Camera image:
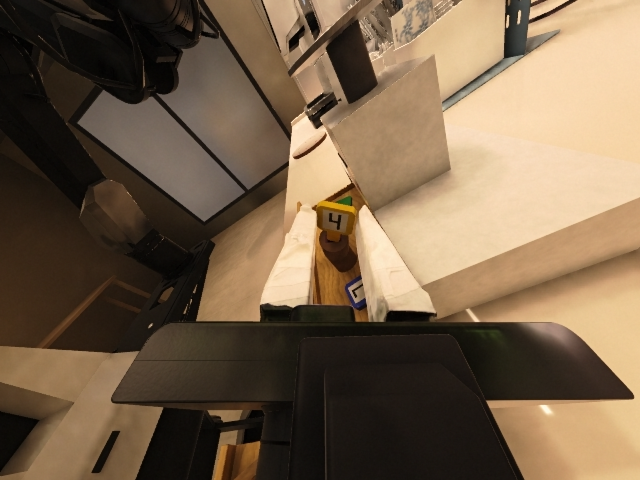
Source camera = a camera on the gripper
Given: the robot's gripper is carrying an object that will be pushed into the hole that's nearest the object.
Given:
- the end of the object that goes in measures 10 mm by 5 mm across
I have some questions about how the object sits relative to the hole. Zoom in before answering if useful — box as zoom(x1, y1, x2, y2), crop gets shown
zoom(280, 190, 380, 290)
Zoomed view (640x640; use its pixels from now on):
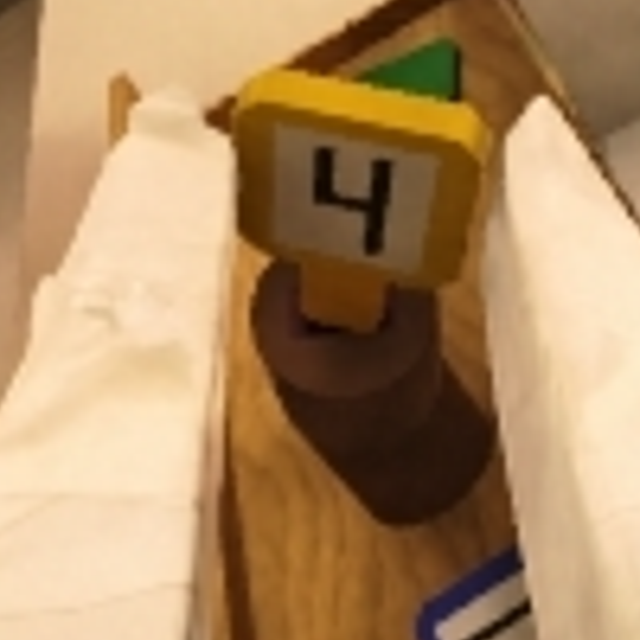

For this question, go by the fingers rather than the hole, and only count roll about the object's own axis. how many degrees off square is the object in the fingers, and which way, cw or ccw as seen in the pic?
16° cw

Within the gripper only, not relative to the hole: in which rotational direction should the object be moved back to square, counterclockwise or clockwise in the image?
Counterclockwise

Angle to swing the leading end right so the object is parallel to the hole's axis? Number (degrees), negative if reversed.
+10

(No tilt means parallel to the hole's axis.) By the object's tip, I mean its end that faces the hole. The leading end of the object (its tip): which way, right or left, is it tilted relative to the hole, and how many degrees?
Left, 10°

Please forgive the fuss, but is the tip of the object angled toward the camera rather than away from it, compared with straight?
Yes

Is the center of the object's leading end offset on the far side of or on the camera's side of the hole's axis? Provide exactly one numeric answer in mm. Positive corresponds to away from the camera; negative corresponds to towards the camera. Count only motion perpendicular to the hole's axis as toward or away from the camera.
-2.2

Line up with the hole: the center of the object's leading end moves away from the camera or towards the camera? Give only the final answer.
away

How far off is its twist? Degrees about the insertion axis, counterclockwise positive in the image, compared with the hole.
-17

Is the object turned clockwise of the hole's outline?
Yes.

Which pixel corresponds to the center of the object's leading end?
(341, 318)

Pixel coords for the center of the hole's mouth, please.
(342, 308)

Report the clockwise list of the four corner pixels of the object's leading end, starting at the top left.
(310, 297), (379, 313), (372, 339), (302, 322)

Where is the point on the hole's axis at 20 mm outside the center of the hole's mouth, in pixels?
(327, 240)

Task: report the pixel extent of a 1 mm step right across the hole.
7.8

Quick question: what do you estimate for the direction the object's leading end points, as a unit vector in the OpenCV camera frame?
[0.00, 0.55, 0.84]

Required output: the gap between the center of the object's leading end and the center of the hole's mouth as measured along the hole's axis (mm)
2.2 mm

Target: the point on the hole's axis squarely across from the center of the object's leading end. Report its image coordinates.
(340, 301)

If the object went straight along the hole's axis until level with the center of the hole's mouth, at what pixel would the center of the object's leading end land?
(342, 324)

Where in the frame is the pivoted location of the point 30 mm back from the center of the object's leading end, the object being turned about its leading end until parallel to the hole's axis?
(315, 207)
